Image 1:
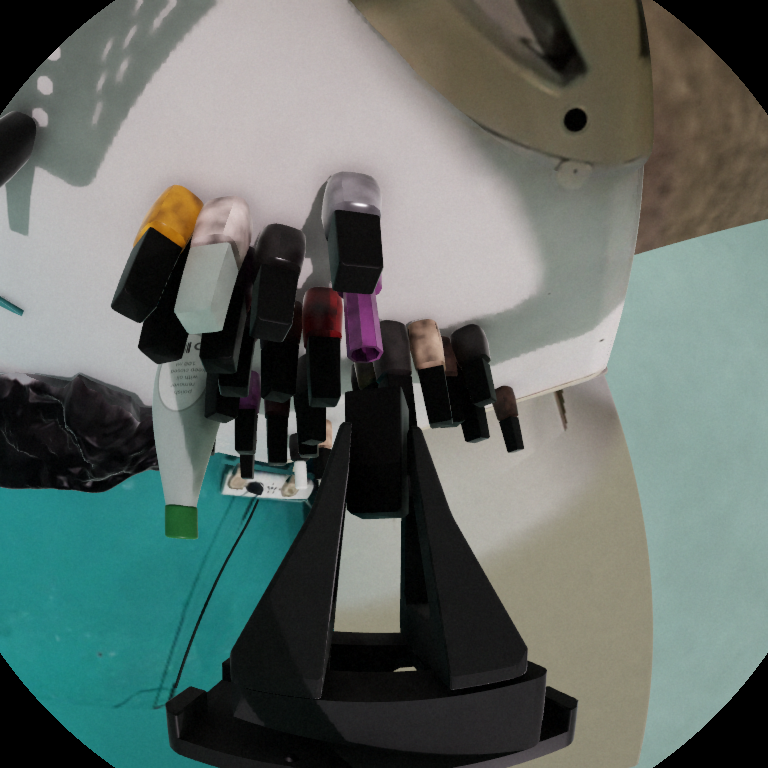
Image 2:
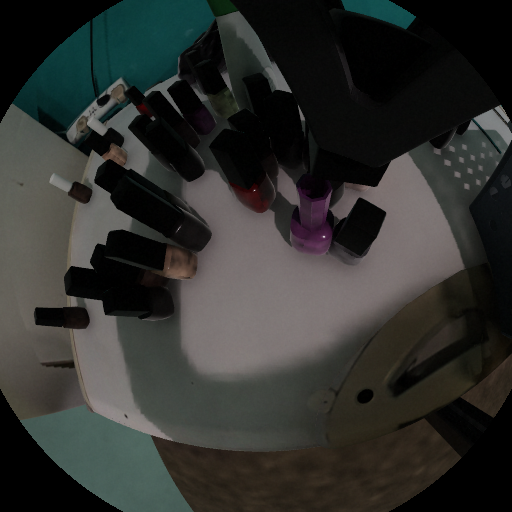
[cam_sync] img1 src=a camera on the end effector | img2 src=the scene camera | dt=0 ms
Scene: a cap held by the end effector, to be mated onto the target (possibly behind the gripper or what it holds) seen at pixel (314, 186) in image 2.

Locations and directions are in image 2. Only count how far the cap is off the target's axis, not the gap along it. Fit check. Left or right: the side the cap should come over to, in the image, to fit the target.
Left
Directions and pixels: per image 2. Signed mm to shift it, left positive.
8.6 mm
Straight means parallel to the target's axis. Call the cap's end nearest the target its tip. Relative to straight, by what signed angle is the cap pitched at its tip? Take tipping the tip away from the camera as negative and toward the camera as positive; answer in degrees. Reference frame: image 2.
+5.5°
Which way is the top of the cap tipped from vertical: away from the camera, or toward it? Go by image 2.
away
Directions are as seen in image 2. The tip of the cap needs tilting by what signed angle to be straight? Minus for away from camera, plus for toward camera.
-5.5°
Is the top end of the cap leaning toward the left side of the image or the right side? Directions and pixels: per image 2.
Right side
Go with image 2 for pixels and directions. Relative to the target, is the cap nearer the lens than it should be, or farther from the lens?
Nearer
